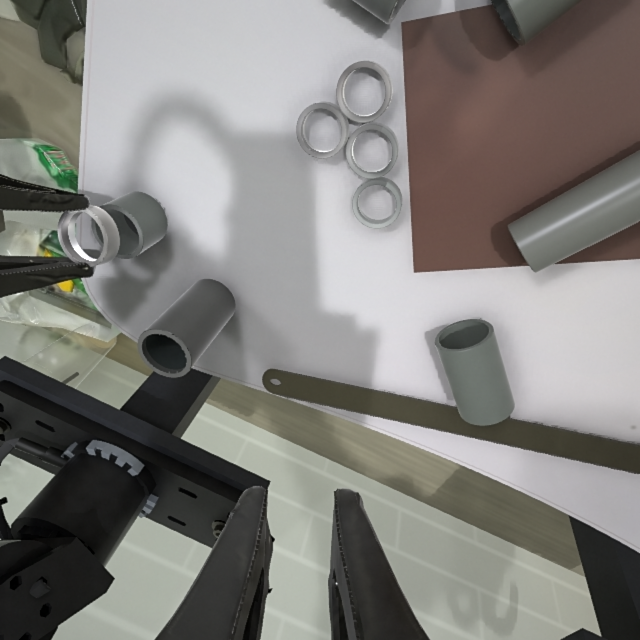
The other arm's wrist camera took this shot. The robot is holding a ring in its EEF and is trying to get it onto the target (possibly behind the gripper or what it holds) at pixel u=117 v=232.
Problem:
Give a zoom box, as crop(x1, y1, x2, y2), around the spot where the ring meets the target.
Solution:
crop(50, 150, 180, 280)
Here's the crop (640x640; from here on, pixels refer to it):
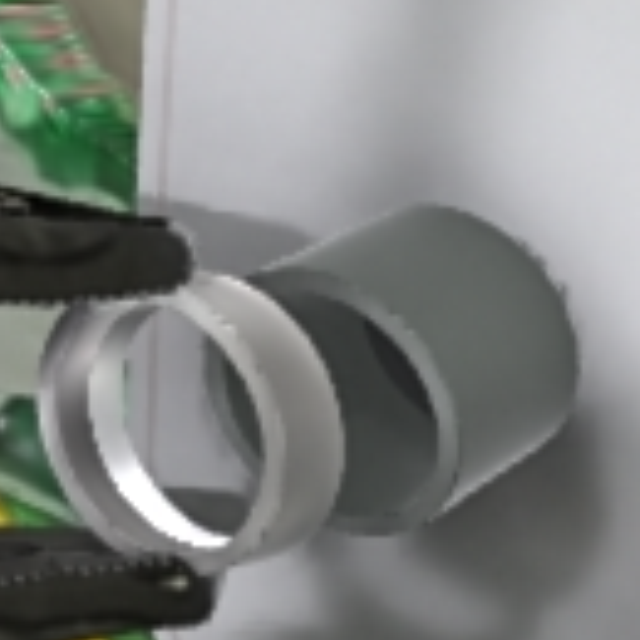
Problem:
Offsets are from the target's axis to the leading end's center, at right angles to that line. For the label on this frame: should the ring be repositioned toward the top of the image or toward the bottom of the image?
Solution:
Bottom
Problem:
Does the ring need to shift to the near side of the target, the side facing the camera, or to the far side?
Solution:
near
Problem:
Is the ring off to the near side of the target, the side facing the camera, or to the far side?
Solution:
far
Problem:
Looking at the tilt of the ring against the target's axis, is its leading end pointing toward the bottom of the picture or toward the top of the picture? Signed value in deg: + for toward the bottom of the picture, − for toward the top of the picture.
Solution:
13
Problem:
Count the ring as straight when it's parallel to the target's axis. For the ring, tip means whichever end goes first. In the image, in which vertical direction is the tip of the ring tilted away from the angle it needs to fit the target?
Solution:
Down
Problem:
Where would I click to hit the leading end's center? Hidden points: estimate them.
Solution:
(223, 419)
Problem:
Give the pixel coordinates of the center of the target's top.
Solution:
(330, 407)
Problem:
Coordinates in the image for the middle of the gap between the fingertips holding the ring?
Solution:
(204, 425)
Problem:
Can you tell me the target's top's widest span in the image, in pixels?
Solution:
306 px
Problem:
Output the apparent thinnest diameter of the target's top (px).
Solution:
213 px
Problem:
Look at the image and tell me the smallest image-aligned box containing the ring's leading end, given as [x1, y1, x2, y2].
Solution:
[104, 271, 345, 562]
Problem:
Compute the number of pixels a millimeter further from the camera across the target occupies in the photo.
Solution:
8.3
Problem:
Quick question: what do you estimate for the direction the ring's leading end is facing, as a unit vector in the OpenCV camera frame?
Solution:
[0.28, -0.30, 0.91]
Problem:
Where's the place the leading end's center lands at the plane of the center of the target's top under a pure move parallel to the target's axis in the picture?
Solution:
(259, 400)
